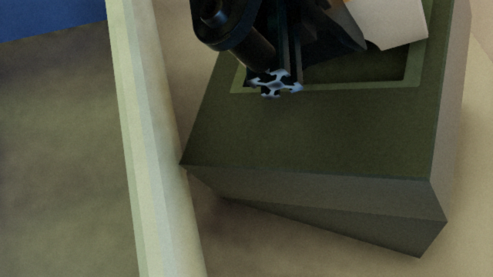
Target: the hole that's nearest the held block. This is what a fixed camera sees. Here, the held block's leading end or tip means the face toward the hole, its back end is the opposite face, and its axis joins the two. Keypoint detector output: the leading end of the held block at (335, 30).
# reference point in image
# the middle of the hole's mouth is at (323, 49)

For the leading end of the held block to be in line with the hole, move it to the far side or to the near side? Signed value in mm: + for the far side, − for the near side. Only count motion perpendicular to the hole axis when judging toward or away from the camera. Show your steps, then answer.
Leading end at (335, 30), hole at (323, 49)
Gap along the axis ≈ 3.4 mm
Pushed straight in, it lands at (338, 35)
Its miss has a component of 4.6 px to the far side
Scale that way ≈ 1.95 px/mm
Offset = 4.6 / 1.95 = 2.4 mm
Final answer: -2.4

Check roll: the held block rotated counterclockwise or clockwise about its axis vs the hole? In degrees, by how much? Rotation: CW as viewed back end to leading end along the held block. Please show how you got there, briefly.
Across its leading end, its midline runs from (260, 53) to (421, 2)
Matched to the hole, that would run from (261, 35) to (422, 23)
So it's rolled about 16° counterclockwise
Final answer: 16° counterclockwise

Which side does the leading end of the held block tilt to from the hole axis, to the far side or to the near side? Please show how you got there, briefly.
If it were straight, the held block would be seen about 46° from end-on
It's seen about 39° from end-on
Its back end leans 46 - 39 = 7° to the near side, so its leading end points to the far side
Final answer: far side

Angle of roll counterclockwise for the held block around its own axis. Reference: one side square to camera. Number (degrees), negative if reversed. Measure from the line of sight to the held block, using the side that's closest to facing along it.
-17

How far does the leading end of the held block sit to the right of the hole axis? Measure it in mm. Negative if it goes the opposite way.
6.8

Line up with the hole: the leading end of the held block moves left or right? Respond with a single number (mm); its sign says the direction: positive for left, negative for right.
6.8
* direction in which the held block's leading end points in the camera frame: [0.46, 0.37, 0.81]
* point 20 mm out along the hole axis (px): (303, 13)
